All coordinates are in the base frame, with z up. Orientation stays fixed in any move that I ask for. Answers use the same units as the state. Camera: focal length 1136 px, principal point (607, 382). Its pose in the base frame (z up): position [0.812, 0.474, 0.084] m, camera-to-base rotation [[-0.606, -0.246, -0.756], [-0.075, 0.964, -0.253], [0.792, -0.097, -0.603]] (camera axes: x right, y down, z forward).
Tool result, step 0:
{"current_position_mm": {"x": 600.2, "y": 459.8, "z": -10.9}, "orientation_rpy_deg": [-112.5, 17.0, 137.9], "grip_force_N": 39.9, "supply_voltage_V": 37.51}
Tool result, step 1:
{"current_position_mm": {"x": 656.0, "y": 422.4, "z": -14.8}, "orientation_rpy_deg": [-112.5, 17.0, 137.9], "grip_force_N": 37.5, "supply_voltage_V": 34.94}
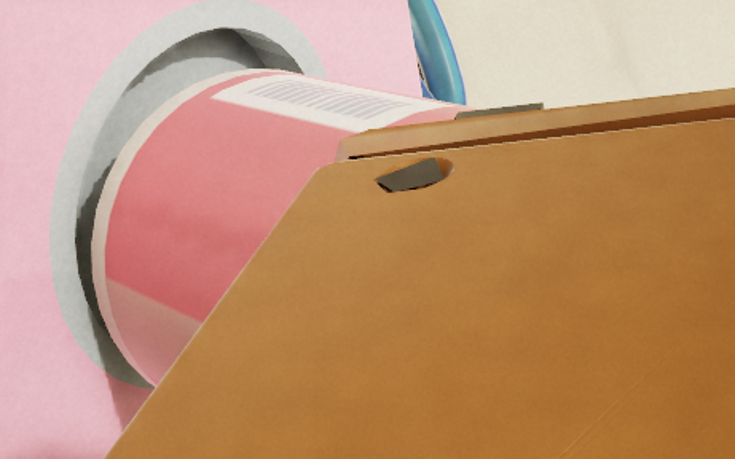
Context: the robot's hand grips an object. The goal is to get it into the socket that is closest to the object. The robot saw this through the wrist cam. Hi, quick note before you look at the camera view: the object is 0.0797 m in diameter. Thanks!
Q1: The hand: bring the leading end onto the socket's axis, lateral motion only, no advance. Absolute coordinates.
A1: {"x": 656.1, "y": 417.0, "z": -12.7}
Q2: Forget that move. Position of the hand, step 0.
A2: {"x": 600.2, "y": 459.8, "z": -10.9}
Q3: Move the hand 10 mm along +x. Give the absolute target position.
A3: {"x": 666.0, "y": 422.4, "z": -14.8}
